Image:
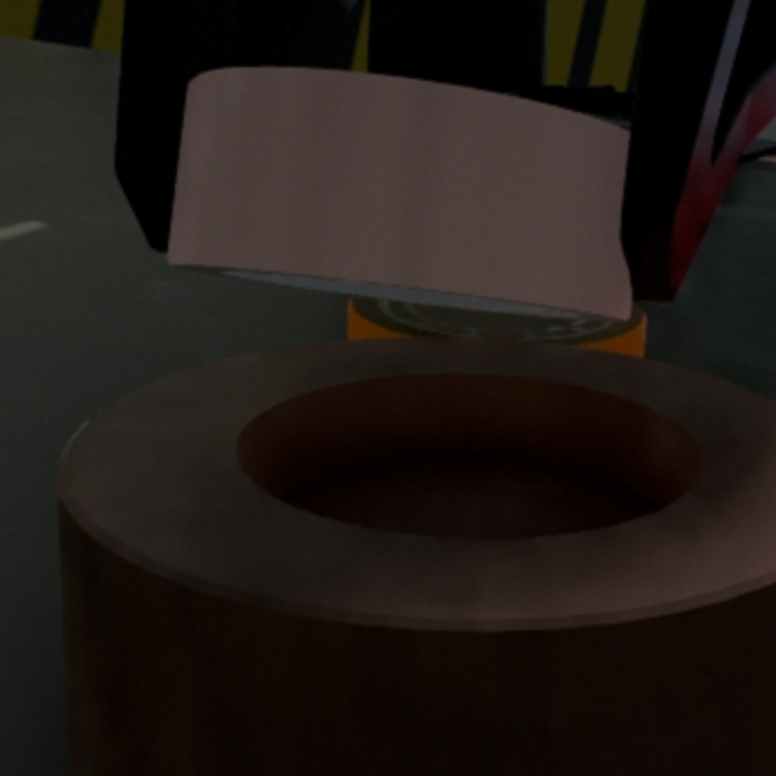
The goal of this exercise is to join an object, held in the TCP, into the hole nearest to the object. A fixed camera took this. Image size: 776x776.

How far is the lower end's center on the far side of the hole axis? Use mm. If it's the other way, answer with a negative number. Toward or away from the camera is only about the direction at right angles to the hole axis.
+2.4

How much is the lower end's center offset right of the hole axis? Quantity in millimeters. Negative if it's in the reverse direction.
-7.4

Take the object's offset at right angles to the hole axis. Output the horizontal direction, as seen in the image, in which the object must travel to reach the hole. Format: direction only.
right

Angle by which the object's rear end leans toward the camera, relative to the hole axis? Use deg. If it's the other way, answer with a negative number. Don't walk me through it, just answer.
-17.1

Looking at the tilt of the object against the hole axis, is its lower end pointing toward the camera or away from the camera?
toward

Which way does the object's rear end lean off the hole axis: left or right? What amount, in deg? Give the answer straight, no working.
right, 4.7°

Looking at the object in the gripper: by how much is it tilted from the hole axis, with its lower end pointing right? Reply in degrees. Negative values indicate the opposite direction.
-4.7
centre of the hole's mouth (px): (475, 444)
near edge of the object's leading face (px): (405, 286)
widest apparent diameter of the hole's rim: 468 px
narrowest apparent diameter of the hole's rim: 165 px
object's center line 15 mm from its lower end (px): (423, 142)
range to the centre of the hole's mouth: 14.9 cm
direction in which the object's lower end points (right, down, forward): [-0.11, 0.99, -0.01]
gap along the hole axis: 14.4 mm
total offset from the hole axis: 7.7 mm
